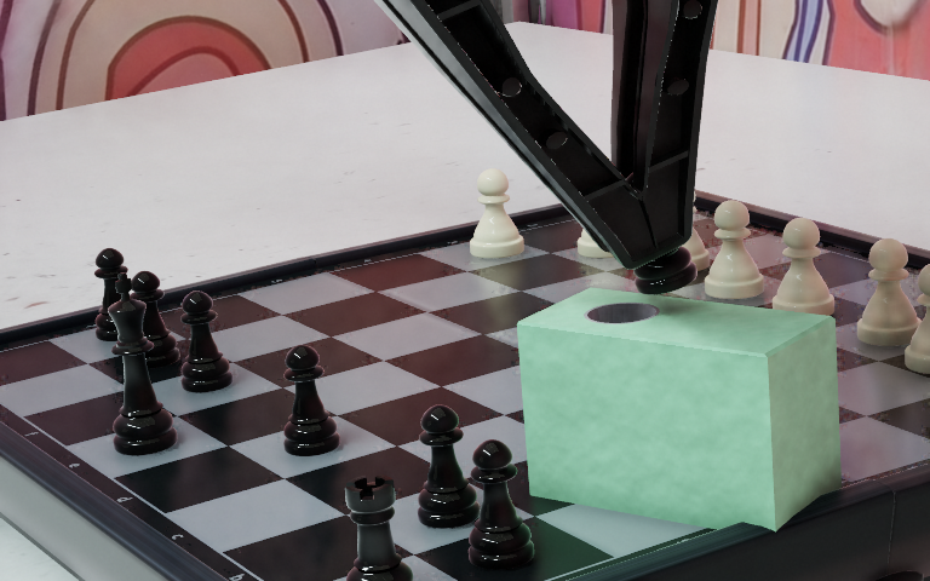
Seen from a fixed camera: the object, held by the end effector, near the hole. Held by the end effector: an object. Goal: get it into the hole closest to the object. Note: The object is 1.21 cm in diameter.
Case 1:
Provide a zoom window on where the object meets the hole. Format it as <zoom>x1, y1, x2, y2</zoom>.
<zoom>570, 190, 820, 440</zoom>
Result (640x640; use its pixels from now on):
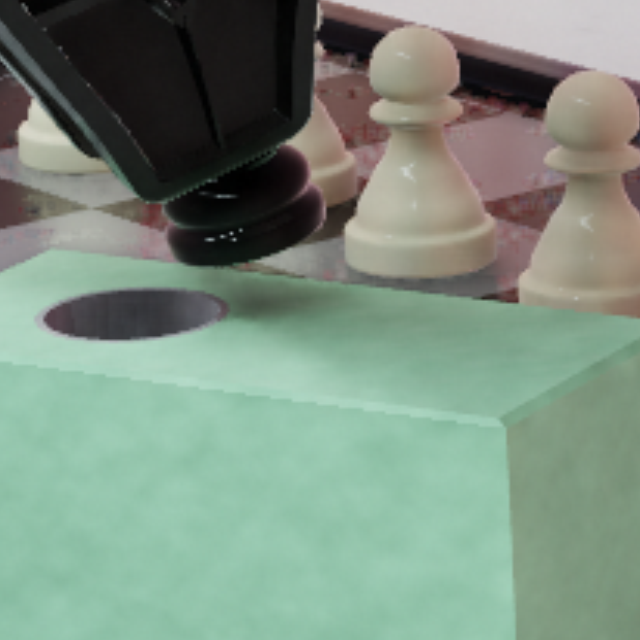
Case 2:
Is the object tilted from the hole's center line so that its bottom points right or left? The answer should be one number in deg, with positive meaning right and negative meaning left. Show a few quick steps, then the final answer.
Bottom at [249, 236]
10 mm back along its center line: [215, 115]
If it were straight, that would be at [241, 108]
The difference has a component of 27.1 px left
At about 13.45 px/mm, that's 27.1 / 13.45 = 2.0 mm
Its top leans asin(2.0 / 10) = 12° that way, so its bottom points right
Final answer: +12
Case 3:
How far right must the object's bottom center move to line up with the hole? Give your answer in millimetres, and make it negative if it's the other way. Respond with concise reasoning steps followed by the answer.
Bottom at [249, 236], hole at [131, 314]
Gap along the axis ≈ 5.6 mm
Pushed straight in, it lands at [253, 306]
Its miss has a component of 122.2 px right
Scale that way ≈ 13.3 px/mm
Offset = 122.2 / 13.3 = 9.2 mm
Final answer: -9.2
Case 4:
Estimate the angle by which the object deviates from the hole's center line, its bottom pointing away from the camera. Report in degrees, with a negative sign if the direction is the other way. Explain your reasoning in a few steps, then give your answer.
If it were straight, the object would be seen about 74° from end-on
It's seen about 70° from end-on
Its top leans 74 - 70 = 4° toward the camera, so its bottom points away from the camera
Final answer: +4
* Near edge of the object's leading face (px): [253, 264]
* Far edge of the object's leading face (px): [245, 209]
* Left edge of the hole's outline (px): [43, 319]
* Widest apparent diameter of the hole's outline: 176 px
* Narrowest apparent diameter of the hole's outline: 50 px
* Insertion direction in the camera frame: [0.08, 0.96, 0.27]
